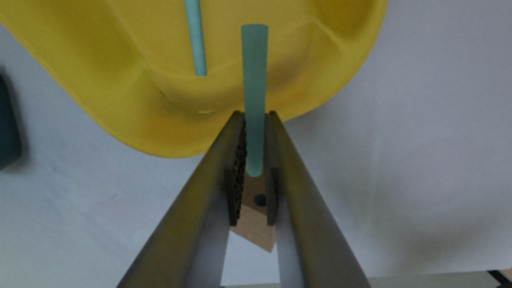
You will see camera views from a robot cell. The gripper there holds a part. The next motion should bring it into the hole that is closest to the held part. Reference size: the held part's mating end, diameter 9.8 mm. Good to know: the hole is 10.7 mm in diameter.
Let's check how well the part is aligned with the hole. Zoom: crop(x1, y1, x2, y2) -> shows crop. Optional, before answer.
crop(170, 110, 320, 260)
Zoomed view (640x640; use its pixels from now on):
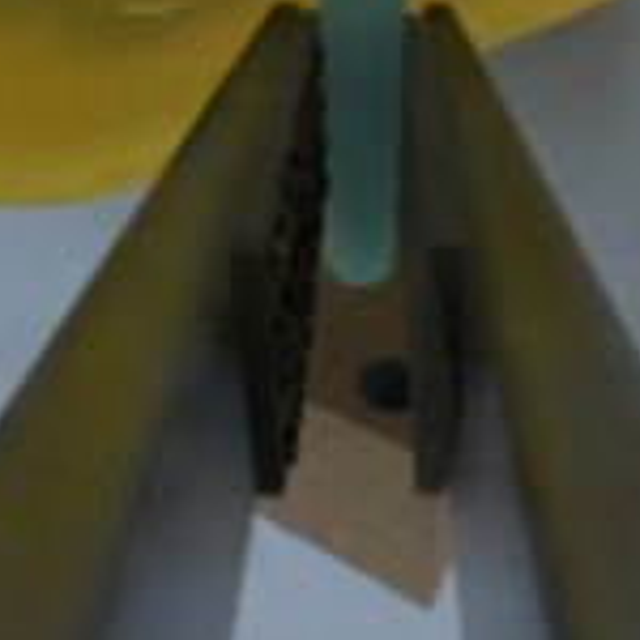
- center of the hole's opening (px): (394, 384)
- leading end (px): (361, 266)
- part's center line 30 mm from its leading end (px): (361, 75)
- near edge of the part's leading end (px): (360, 288)
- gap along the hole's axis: 31.6 mm
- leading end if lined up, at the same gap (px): (400, 236)
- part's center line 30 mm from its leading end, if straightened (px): (364, 71)

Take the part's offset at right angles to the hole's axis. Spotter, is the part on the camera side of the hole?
Yes

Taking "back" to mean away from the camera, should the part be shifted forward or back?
back

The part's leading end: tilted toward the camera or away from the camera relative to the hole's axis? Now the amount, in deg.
away, 2°

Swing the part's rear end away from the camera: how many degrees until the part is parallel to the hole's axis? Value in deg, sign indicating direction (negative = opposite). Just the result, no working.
2
